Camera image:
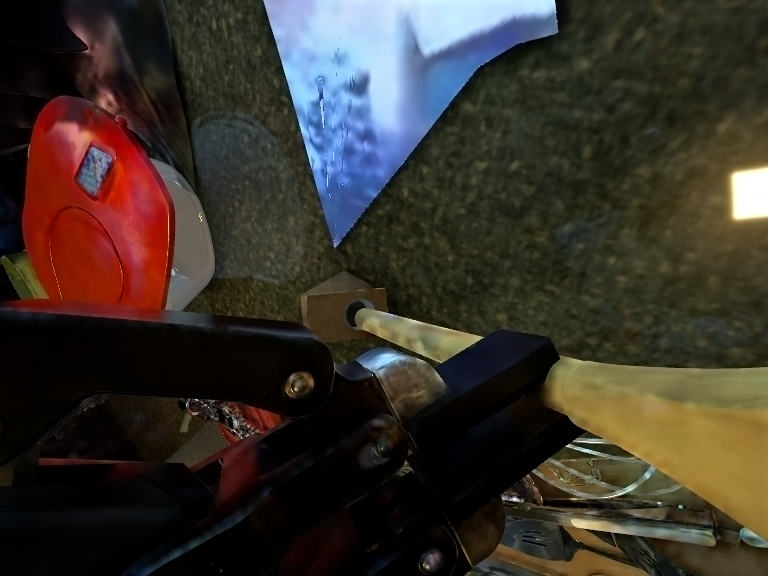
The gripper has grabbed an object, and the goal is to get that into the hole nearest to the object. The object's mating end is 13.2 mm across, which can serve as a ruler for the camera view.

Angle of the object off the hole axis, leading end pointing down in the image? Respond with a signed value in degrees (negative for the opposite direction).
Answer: -0.7

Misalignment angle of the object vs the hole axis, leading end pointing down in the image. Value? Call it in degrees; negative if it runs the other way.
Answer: -0.7

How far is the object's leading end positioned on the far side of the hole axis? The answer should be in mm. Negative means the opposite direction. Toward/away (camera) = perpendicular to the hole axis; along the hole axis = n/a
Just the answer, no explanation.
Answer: 2.5

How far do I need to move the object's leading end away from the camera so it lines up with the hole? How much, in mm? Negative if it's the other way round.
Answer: -2.5

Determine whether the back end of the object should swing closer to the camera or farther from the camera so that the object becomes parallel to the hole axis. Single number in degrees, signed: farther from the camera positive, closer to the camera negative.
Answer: 0.3

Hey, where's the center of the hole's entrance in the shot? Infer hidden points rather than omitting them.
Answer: [360, 314]

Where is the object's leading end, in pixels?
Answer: [364, 318]

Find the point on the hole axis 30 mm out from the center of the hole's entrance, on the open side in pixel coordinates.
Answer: [374, 317]

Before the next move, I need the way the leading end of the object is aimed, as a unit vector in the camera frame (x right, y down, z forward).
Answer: [-0.29, -0.01, 0.96]

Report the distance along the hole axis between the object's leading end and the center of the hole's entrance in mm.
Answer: Can't tell exactly when looking along the axis: roughly 0 to 12 mm. A look from the side would settle it.

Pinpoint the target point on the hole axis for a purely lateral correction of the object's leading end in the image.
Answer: [361, 314]

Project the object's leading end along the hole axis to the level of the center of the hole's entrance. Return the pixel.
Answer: [363, 318]

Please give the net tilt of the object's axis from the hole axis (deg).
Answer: 0.8°
